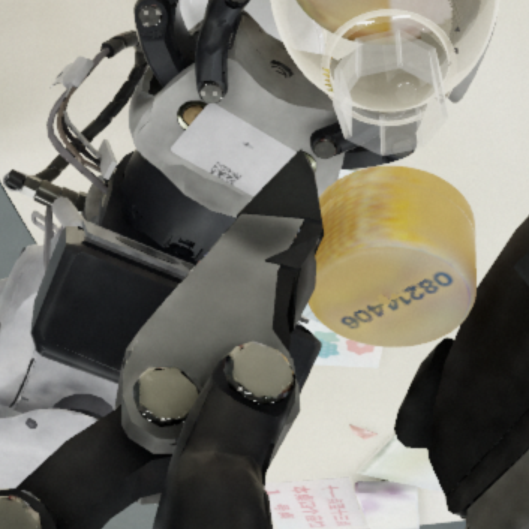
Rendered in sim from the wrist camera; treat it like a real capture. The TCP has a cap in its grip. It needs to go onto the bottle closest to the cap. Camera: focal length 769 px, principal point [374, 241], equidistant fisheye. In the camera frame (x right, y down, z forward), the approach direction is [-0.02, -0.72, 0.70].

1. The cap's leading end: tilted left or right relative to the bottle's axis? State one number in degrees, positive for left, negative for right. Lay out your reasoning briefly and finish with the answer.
Leading end at [393, 225]
10 mm back along its center line: [391, 267]
If it were straight, that would be at [395, 267]
The difference has a component of 4.1 px left
At about 5.92 px/mm, that's 4.1 / 5.92 = 0.7 mm
Its back end leans asin(0.7 / 10) = 4° that way, so its leading end points right
So: -4

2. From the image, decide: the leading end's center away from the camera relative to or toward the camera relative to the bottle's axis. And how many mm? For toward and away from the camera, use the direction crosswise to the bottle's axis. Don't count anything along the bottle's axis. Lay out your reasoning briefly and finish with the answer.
Leading end at [393, 225], bottle at [390, 111]
Gap along the axis ≈ 30.5 mm
Pushed straight on, it lands at [387, 122]
Its miss has a component of 10.5 px away from the camera
Scale that way ≈ 3.88 px/mm
Offset = 10.5 / 3.88 = 2.7 mm
So: Away, 2.7 mm

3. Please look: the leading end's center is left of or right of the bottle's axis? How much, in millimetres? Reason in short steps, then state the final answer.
Leading end at [393, 225], bottle at [390, 111]
Gap along the axis ≈ 30.5 mm
Pushed straight on, it lands at [387, 122]
Its miss has a component of 3.8 px left
Scale that way ≈ 4.85 px/mm
Offset = 3.8 / 4.85 = 0.8 mm
So: Left, 0.8 mm
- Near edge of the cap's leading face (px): [389, 163]
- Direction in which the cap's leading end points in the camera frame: [0.05, -0.72, 0.69]
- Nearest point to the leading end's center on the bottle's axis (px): [396, 214]
